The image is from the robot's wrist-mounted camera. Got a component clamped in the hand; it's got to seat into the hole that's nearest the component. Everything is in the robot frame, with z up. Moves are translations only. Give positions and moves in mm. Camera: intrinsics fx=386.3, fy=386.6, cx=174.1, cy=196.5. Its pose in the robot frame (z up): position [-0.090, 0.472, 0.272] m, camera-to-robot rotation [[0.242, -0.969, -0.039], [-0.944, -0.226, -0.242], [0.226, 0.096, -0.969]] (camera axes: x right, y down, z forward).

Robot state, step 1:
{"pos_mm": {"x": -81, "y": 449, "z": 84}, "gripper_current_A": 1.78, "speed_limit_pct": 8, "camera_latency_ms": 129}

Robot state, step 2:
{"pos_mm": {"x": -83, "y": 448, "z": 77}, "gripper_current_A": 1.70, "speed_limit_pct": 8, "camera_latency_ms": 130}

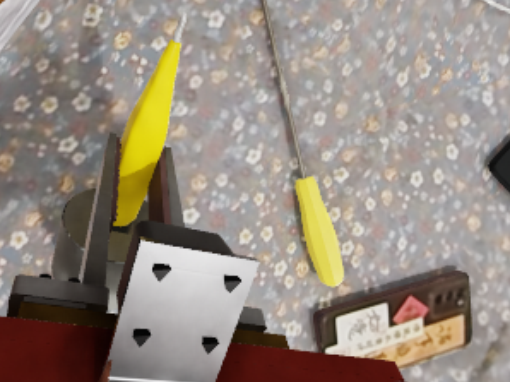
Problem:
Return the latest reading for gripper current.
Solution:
1.70 A
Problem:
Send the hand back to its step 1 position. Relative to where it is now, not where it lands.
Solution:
{"x": 2, "y": 1, "z": 7}
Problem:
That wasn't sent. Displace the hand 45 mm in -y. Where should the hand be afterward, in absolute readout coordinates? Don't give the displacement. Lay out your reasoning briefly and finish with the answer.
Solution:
Now at {"x": -83, "y": 448, "z": 77}
Move by {"x": 0, "y": -45, "z": 0}
x: -83 + 0 = -83
y: 448 - 45 = 403
z: 77 + 0 = 77
Final answer: {"x": -83, "y": 403, "z": 77}
